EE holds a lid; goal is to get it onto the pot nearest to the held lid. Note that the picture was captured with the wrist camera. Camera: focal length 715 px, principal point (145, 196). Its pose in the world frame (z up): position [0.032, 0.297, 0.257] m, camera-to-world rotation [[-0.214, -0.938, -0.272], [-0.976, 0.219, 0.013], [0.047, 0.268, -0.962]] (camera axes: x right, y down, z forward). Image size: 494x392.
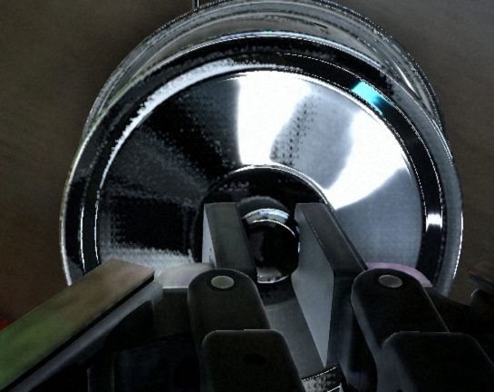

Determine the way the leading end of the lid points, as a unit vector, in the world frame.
[-0.08, -0.03, -1.00]
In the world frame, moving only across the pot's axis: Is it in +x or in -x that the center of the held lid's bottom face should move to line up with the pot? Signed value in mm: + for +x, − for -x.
6.9
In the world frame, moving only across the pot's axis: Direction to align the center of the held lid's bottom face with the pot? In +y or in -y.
-y
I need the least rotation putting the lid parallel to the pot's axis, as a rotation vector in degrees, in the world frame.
[2, -5, 0]
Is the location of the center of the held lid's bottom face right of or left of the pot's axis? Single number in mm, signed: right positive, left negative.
-3.7
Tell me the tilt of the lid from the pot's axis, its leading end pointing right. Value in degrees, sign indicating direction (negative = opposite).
3
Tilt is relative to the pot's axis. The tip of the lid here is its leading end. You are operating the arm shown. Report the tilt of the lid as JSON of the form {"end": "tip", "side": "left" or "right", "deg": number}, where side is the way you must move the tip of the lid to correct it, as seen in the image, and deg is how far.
{"end": "tip", "side": "left", "deg": 3}
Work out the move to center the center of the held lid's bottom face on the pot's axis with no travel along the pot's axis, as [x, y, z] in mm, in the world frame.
[6.9, -5.3, 0.0]
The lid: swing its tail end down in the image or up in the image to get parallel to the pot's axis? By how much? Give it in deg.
down, 4°
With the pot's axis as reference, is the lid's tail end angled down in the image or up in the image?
up
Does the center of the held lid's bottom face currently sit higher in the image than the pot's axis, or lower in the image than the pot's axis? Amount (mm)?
lower, 7.9 mm
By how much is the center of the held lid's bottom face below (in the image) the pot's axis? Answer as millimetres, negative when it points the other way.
7.9
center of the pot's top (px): (264, 189)
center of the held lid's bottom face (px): (259, 234)
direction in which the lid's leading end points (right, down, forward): [0.00, -0.20, 0.98]
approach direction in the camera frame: [-0.05, -0.27, 0.96]
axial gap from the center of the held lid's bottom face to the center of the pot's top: 13.5 mm
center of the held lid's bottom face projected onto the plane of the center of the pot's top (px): (249, 218)
